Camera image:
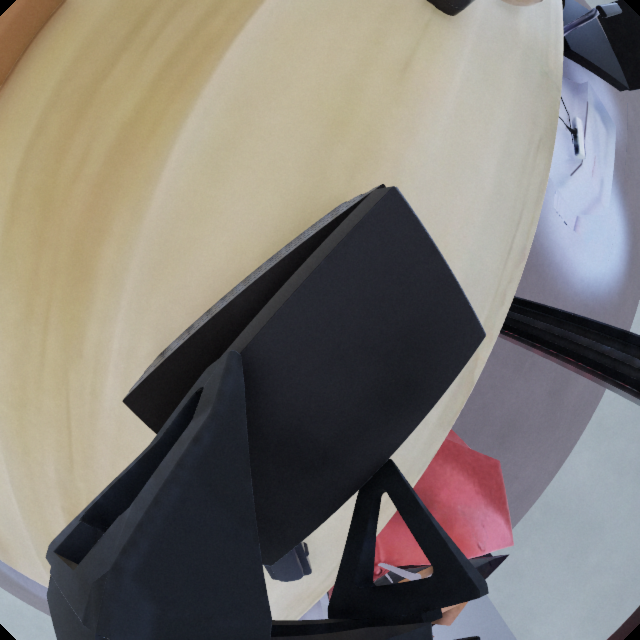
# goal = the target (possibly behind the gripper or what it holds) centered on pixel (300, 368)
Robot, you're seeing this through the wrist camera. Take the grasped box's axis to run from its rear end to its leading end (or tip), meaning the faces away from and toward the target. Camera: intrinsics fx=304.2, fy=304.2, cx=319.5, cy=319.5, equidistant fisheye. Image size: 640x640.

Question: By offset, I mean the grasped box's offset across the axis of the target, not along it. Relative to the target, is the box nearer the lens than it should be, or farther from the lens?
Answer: Farther
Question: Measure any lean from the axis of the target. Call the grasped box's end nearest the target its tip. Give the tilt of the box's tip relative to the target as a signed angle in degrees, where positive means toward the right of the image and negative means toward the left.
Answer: -11°
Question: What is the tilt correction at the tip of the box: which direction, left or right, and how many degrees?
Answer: Right, 11°
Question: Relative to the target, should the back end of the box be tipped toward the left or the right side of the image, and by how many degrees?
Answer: Toward the left side, 11 degrees
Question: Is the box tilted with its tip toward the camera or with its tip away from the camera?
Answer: It's tilted 4° with its tip toward the camera.
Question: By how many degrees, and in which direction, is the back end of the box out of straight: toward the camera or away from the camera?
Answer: 4°, away from the camera
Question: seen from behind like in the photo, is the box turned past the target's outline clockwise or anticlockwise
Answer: anticlockwise
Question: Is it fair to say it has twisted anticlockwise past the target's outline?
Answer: Yes
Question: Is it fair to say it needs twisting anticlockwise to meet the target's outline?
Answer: No
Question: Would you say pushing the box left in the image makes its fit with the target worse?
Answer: Yes
